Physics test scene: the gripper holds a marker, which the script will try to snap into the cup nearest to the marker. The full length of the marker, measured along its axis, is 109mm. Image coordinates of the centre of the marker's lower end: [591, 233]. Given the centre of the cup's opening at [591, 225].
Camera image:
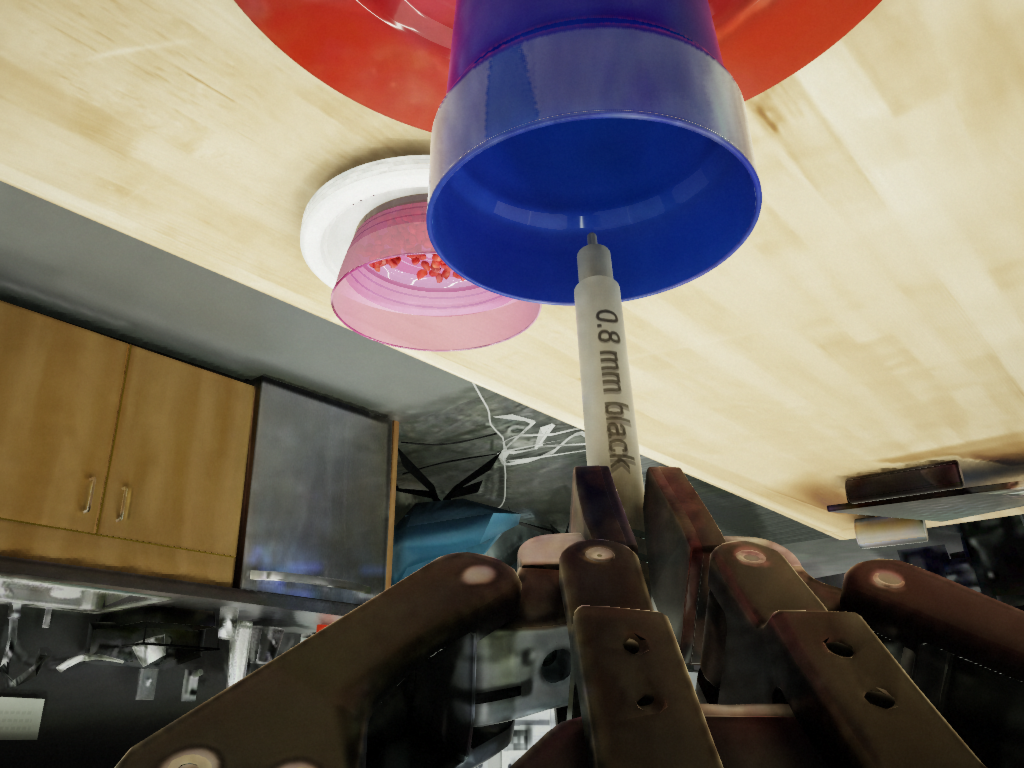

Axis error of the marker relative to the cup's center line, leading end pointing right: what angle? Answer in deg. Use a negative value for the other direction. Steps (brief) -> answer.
Leading end at [591, 233]
50 mm back along its center line: [606, 385]
If it were straight, that would be at [602, 408]
The difference has a component of 5.3 px right
At about 4.22 px/mm, that's 5.3 / 4.22 = 1.3 mm
Its back end leans asin(1.3 / 50) = 1° that way, so its leading end points left
Final answer: -1
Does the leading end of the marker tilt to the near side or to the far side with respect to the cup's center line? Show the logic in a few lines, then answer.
If it were straight, the marker would be seen about 58° from end-on
It's seen about 44° from end-on
Its back end leans 58 - 44 = 14° to the near side, so its leading end points to the far side
Final answer: far side
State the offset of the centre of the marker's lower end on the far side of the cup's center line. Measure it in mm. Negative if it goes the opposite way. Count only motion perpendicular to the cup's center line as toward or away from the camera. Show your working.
Leading end at [591, 233], cup at [591, 225]
Gap along the axis ≈ 2.3 mm
Pushed straight in, it lands at [591, 226]
Its miss has a component of 0.6 px to the far side
Scale that way ≈ 2.06 px/mm
Offset = 0.6 / 2.06 = 0.3 mm
Final answer: 0.3
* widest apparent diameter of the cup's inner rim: 326 px
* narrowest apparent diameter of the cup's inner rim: 180 px
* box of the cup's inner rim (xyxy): [431, 117, 756, 301]
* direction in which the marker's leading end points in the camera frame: [-0.01, -0.81, 0.59]
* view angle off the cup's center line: 57°
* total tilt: 13°
